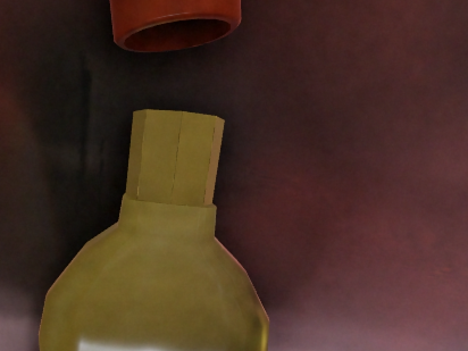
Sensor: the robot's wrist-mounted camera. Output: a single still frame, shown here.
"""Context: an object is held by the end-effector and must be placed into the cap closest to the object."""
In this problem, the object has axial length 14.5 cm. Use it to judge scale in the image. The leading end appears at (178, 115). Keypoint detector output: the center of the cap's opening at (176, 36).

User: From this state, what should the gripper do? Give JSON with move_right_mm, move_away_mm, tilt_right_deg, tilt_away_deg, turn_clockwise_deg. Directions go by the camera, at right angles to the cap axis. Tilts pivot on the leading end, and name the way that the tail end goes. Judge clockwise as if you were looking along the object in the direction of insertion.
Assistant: {"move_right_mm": 0.5, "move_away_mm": -1.5, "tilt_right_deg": 12, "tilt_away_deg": 2, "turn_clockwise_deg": 0}
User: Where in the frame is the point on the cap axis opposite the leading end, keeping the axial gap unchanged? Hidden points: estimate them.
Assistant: (181, 114)
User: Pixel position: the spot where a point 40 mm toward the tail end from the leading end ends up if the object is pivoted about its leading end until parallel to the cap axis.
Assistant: (193, 326)
